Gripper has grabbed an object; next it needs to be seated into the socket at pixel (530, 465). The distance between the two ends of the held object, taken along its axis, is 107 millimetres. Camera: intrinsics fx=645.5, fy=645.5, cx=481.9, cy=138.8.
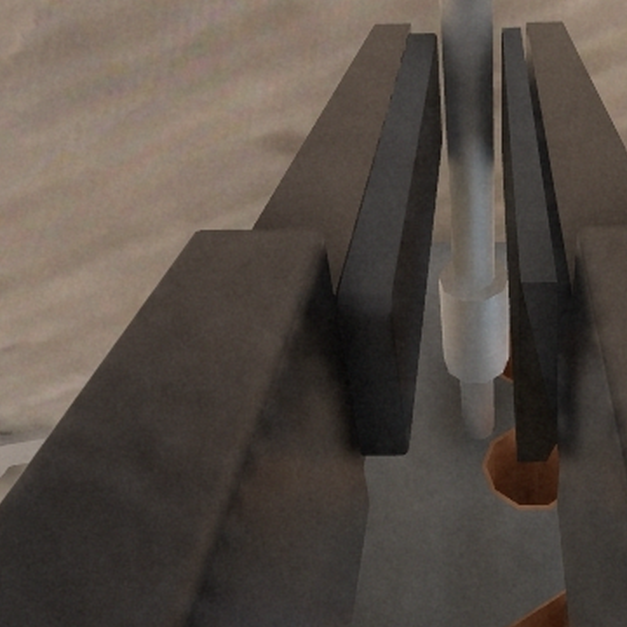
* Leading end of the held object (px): (478, 426)
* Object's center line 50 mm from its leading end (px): (471, 145)
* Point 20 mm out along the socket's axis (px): (534, 359)
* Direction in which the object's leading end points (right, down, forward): [0.01, 0.87, 0.50]
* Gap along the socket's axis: 1.4 mm
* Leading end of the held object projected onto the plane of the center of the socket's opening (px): (478, 432)
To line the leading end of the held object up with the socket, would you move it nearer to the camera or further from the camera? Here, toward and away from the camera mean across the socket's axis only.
Nearer
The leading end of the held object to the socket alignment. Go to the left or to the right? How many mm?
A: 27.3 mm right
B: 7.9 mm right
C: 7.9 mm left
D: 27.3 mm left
B
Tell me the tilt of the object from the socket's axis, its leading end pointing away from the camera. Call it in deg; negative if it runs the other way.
+6
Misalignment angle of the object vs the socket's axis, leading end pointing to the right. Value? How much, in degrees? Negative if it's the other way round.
0
